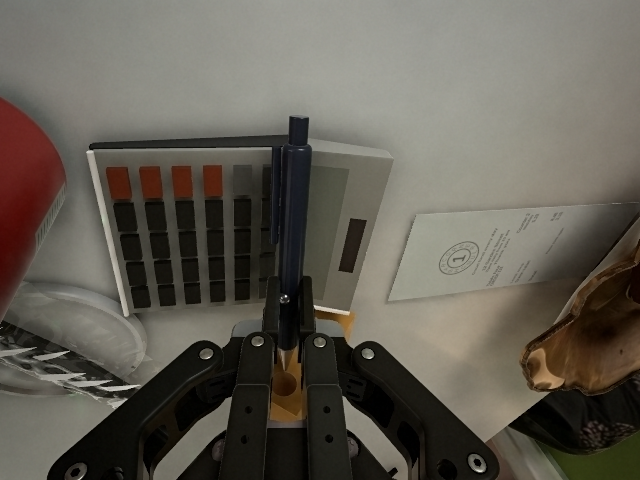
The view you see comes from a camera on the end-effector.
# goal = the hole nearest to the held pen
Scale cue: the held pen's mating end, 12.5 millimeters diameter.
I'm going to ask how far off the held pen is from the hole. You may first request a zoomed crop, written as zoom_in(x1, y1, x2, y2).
zoom_in(250, 300, 360, 410)
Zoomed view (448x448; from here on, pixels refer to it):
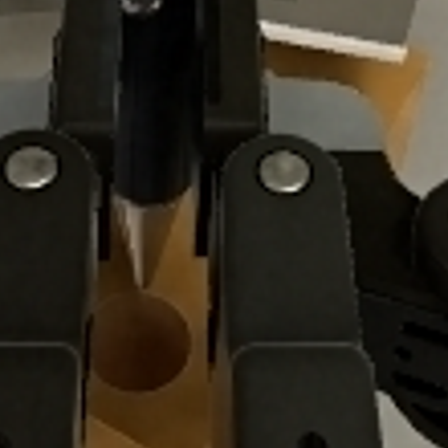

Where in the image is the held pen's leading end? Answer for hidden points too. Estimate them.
(143, 284)

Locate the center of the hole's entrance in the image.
(137, 341)

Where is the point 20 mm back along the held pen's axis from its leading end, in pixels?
(149, 175)

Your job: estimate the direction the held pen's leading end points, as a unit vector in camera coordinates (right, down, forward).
[-0.08, 0.89, 0.44]

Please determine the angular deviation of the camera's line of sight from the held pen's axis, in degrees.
44

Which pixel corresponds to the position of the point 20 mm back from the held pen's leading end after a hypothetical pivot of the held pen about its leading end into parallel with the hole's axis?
(151, 198)

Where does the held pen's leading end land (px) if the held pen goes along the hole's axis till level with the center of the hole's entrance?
(143, 289)

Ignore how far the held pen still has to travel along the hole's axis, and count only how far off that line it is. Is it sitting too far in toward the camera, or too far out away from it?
Too far out away from it

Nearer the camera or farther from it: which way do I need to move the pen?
Nearer the camera.

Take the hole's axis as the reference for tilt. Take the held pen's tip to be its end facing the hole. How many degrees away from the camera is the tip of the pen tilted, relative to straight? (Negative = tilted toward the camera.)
-11°

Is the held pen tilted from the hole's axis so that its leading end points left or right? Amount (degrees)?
2° right

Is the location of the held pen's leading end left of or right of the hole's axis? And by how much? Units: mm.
0.0 mm
